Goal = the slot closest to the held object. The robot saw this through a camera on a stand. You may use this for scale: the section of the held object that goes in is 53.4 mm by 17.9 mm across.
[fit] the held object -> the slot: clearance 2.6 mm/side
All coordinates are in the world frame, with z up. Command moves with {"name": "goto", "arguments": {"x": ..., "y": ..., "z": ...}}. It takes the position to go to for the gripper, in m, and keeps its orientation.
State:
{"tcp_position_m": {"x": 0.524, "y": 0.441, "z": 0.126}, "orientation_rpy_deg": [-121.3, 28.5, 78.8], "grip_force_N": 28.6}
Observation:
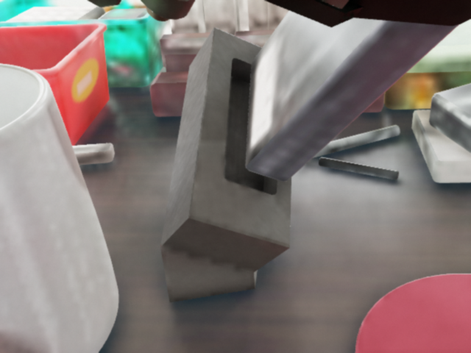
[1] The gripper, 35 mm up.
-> {"name": "goto", "arguments": {"x": 0.524, "y": 0.441, "z": 0.161}}
